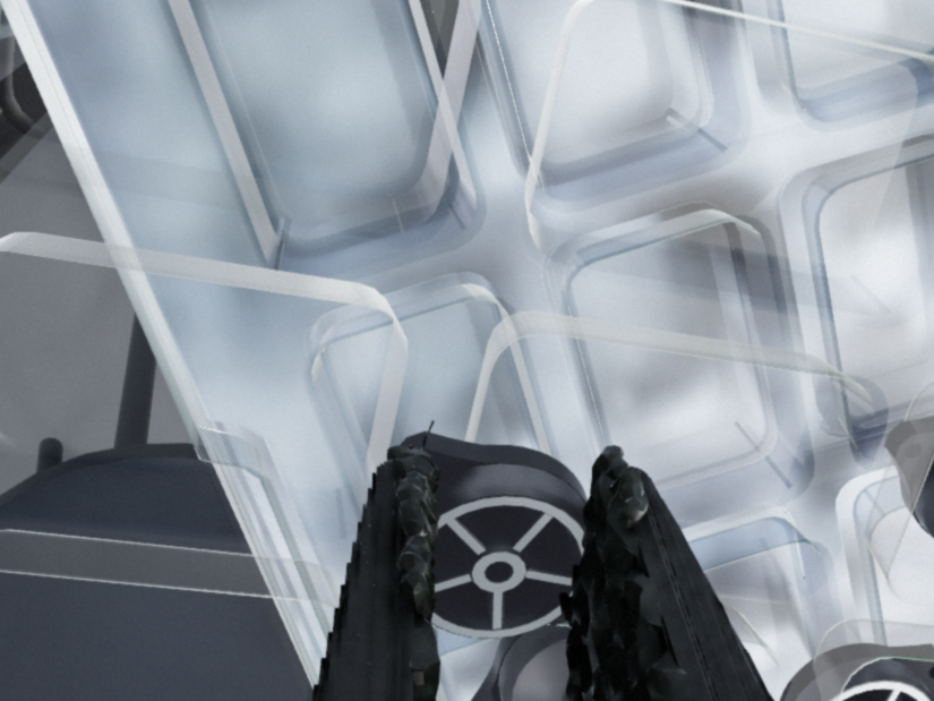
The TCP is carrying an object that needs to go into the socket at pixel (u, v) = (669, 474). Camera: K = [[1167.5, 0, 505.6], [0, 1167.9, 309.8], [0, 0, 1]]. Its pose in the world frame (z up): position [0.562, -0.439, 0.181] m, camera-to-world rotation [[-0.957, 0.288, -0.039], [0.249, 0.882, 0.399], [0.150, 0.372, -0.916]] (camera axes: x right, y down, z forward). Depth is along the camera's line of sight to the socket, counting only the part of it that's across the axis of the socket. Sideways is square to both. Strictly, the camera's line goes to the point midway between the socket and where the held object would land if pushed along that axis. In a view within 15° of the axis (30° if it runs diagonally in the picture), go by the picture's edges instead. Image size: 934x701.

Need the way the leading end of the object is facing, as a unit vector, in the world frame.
[-0.07, -0.14, -0.99]
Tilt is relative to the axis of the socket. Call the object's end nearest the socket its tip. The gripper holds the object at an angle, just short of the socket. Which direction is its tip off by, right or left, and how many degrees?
Right, 5 degrees
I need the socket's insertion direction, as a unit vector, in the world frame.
[0.00, 0.00, -1.00]
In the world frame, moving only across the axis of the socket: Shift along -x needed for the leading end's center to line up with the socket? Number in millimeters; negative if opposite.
+18.8
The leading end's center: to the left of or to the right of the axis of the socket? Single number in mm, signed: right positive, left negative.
-18.3
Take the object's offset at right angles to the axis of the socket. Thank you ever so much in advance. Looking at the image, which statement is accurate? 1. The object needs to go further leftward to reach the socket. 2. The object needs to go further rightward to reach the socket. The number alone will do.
2
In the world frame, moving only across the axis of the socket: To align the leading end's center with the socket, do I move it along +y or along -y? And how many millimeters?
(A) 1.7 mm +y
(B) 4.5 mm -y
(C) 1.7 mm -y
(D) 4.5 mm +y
D
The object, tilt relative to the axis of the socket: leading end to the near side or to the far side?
near side
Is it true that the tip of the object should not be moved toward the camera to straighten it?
Yes
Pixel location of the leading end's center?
(491, 523)
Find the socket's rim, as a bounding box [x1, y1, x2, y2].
[445, 327, 894, 601]
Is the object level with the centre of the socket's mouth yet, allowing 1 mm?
no
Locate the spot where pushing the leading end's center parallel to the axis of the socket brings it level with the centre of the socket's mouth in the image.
(483, 492)
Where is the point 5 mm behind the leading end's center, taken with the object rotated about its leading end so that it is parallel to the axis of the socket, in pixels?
(499, 552)
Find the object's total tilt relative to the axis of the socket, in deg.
9
